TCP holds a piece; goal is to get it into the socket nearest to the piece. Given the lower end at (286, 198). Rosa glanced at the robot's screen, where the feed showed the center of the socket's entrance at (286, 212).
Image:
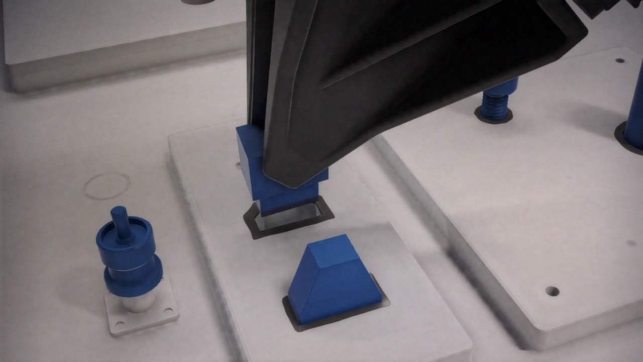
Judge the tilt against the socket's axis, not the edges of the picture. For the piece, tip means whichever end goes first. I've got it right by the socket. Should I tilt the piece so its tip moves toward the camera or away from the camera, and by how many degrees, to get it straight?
Tip toward the camera, 12°
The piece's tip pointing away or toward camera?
away
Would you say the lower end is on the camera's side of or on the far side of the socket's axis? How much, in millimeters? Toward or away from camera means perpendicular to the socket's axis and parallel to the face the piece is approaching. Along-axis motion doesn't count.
0.1 mm to the far side
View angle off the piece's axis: 39°
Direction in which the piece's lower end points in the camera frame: [0.01, 0.65, 0.76]
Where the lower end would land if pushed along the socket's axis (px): (287, 212)
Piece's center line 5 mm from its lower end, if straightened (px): (284, 184)
